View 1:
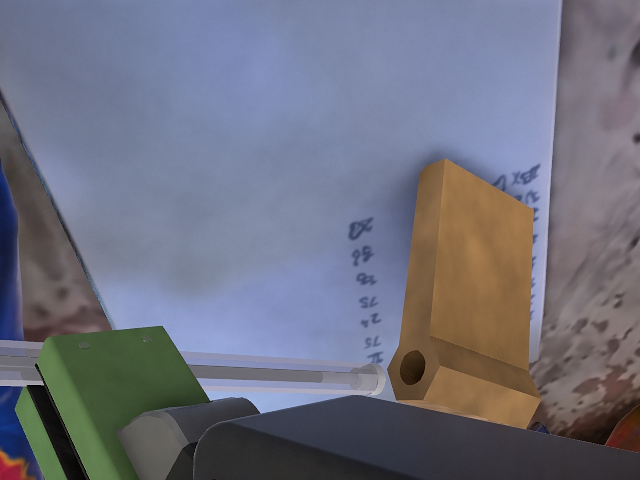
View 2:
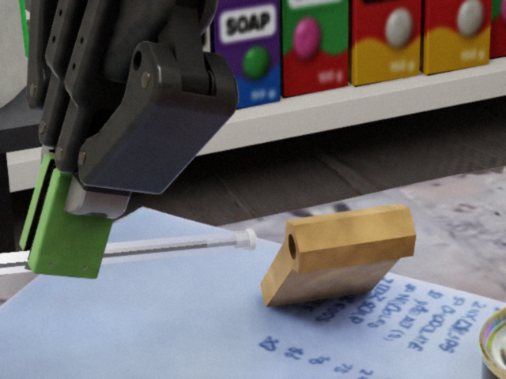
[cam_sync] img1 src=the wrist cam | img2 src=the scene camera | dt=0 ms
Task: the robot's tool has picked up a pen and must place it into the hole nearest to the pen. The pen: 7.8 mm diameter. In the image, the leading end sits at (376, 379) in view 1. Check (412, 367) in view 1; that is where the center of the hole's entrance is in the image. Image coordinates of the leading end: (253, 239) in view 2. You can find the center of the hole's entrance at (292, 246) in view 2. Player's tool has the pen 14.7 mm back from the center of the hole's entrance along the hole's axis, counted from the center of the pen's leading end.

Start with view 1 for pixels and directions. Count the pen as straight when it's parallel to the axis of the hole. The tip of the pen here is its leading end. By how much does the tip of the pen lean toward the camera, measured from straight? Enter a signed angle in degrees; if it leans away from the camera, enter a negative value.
-2°

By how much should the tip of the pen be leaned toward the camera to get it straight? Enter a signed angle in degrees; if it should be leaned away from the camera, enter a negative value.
2°

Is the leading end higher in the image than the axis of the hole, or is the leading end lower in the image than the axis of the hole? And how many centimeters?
0.55 cm lower

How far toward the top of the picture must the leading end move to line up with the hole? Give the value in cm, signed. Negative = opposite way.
0.55

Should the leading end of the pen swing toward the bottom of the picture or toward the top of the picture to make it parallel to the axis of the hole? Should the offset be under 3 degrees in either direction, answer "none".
down

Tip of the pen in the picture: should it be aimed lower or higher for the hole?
lower

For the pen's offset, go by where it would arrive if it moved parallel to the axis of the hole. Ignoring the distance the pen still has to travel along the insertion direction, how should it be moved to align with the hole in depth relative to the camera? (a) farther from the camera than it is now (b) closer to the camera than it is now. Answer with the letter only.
a

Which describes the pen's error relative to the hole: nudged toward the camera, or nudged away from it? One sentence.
It's nudged toward the camera.
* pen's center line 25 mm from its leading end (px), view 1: (295, 375)
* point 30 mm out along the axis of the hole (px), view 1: (326, 340)
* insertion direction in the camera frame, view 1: [0.78, 0.33, 0.54]
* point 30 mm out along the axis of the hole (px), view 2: (210, 259)
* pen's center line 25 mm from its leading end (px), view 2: (186, 245)
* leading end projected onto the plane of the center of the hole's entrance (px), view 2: (293, 233)
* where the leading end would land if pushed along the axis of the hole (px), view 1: (417, 391)
